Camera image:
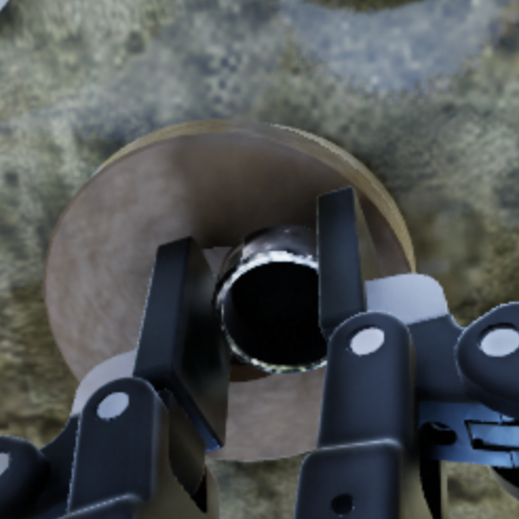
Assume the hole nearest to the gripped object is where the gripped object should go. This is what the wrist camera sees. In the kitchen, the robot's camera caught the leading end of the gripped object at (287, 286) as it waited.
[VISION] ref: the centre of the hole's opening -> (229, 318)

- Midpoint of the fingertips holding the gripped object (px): (274, 257)
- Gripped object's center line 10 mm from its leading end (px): (284, 312)
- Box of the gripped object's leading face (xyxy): [217, 224, 355, 343]
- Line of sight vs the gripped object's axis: 30°
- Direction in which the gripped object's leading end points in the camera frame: [0.01, -0.54, 0.84]
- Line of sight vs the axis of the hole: 32°
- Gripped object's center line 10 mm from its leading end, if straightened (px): (282, 310)
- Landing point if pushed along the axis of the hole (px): (288, 280)
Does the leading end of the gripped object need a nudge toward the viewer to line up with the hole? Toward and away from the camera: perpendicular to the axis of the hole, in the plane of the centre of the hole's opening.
No
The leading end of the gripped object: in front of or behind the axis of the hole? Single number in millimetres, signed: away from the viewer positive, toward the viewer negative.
-12.3
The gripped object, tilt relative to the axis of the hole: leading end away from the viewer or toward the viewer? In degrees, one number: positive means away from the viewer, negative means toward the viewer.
-2
